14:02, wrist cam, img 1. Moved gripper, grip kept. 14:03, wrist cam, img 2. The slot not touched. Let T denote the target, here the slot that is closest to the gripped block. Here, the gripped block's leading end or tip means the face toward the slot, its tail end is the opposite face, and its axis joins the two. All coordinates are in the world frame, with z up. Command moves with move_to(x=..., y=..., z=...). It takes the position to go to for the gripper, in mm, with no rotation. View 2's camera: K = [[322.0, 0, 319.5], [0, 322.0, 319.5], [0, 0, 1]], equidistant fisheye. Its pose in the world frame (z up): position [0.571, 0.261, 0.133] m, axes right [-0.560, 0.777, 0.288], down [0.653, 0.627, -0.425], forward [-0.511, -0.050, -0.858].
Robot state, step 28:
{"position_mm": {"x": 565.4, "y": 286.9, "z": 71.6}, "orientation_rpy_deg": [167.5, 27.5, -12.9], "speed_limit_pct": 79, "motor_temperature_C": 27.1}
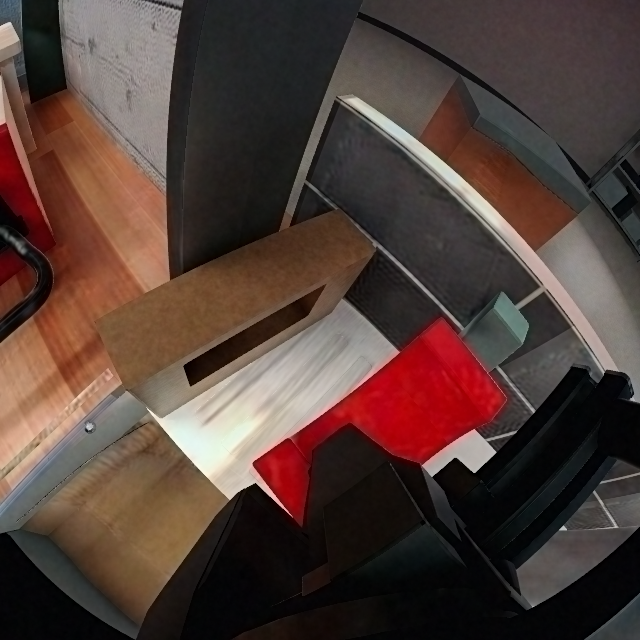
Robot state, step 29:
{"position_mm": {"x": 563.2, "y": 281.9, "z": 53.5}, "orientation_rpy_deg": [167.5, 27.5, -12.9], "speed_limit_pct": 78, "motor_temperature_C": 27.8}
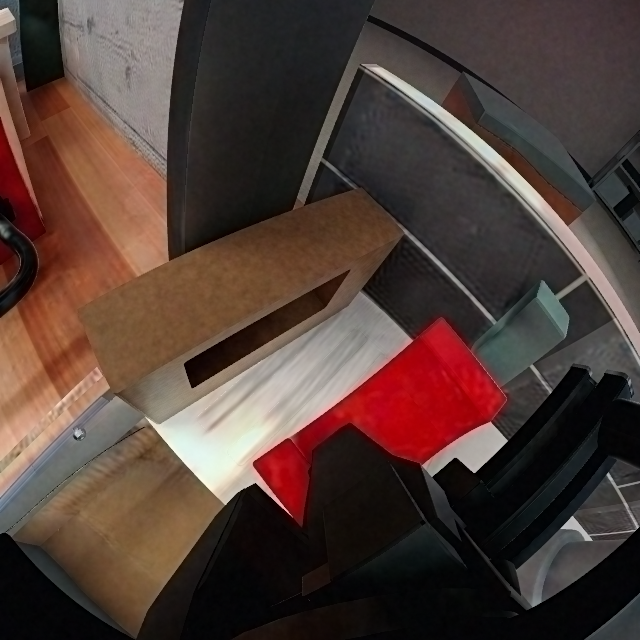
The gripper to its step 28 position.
move_to(x=565.4, y=286.9, z=71.6)
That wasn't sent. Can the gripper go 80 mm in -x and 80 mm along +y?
move_to(x=483.2, y=361.9, z=53.5)
